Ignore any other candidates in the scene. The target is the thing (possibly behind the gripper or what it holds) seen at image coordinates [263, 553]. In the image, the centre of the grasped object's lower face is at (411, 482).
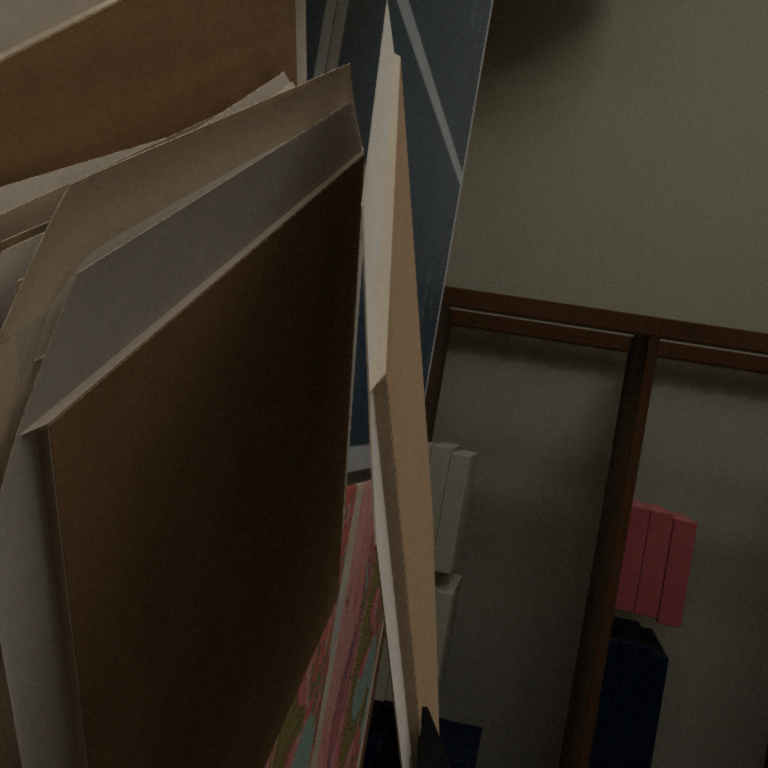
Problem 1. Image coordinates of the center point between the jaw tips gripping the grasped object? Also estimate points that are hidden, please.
(414, 707)

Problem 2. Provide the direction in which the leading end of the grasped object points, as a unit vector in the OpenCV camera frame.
[-1.00, 0.06, 0.07]

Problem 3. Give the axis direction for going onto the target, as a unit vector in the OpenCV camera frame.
[-0.97, -0.16, 0.17]

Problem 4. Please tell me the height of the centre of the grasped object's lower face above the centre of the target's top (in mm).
36.6 mm

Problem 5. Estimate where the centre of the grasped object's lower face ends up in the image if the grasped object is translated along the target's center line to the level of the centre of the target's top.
(280, 458)

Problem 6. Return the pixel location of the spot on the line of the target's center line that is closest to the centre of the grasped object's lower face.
(394, 580)

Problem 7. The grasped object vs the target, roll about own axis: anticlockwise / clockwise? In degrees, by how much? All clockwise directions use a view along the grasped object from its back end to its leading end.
anticlockwise, 5.9°

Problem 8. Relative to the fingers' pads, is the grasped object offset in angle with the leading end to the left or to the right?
left

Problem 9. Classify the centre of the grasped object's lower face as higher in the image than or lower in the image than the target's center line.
higher

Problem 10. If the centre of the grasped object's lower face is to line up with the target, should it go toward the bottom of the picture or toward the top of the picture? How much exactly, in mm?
down, 26.1 mm

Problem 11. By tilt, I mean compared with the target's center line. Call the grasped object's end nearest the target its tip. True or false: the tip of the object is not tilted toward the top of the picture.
True

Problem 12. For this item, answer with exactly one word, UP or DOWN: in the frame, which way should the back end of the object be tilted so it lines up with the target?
DOWN

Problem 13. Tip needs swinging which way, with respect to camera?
Away from the camera.

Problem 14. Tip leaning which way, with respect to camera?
Toward the camera.

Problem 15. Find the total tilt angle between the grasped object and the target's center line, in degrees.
14.2°
